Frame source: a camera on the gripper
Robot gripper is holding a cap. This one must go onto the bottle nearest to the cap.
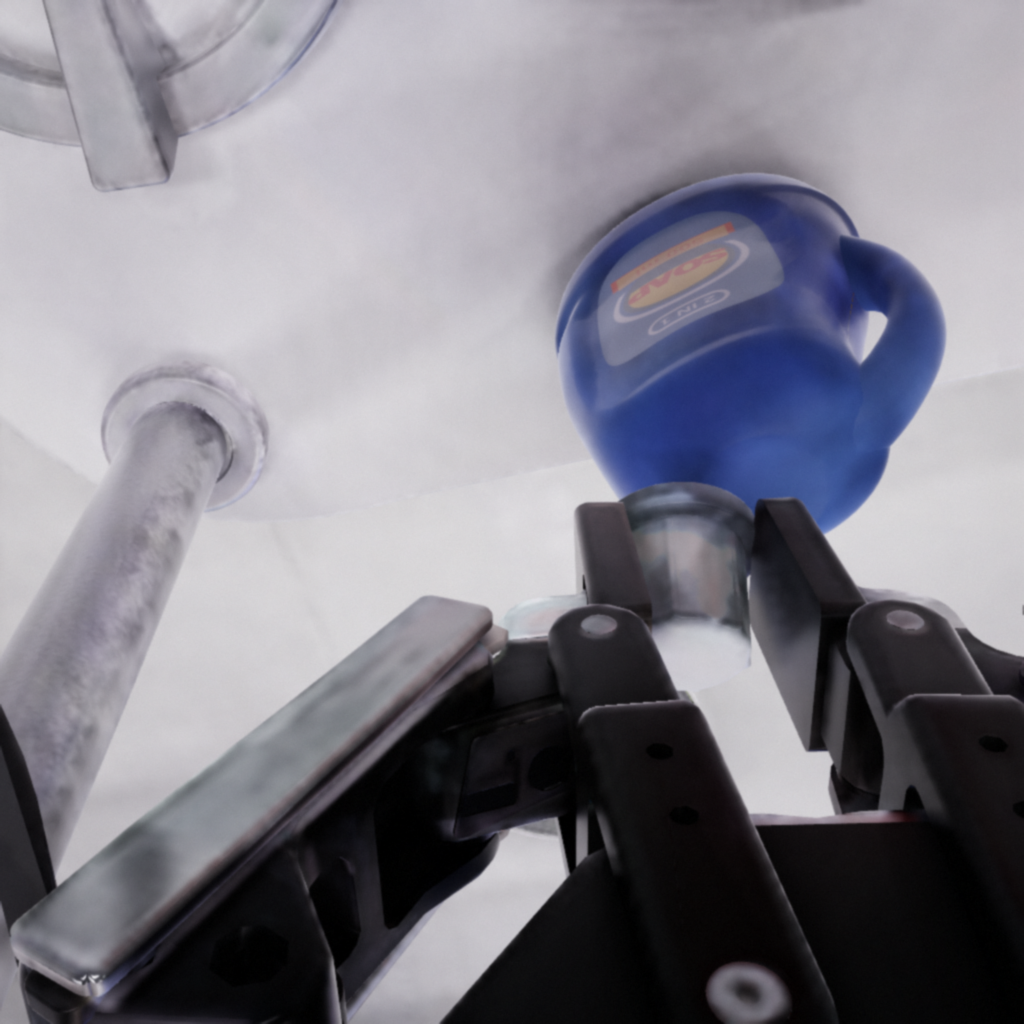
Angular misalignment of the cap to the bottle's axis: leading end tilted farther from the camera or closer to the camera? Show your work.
Leading end at [676, 535]
20 mm back along its center line: [684, 635]
If it were straight, that would be at [693, 610]
The difference has a component of 25.2 px farther from the camera
At about 5.31 px/mm, that's 25.2 / 5.31 = 4.7 mm
Its tail end leans asin(4.7 / 20) = 14° that way, so its leading end points closer to the camera
Answer: closer

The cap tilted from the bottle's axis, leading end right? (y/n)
yes

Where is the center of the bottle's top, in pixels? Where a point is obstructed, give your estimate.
[766, 493]

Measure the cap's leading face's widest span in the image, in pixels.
163

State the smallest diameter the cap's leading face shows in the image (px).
106

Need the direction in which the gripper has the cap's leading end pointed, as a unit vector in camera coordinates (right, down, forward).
[0.04, -0.74, 0.67]

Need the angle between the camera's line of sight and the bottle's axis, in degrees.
34

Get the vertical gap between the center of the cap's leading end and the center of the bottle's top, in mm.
12.9

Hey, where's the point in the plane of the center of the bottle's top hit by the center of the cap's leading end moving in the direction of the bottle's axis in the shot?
[667, 494]
